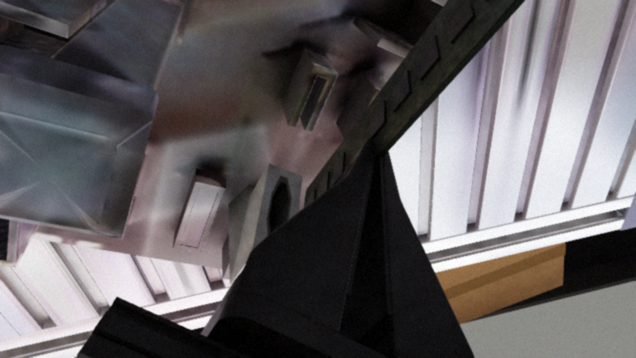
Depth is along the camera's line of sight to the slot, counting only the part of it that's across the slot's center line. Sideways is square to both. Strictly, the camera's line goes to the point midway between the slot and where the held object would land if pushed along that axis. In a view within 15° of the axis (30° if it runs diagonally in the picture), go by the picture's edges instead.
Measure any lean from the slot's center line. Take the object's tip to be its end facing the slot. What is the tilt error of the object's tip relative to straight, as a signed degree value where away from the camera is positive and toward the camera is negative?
+4°

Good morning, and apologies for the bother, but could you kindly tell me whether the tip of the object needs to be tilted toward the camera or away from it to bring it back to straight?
Toward

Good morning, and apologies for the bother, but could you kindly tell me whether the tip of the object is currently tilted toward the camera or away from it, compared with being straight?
Away

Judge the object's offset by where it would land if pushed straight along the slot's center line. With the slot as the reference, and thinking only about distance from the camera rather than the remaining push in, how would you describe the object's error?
Closer to the camera than the target

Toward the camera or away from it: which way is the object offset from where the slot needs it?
Toward

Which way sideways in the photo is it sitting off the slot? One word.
right
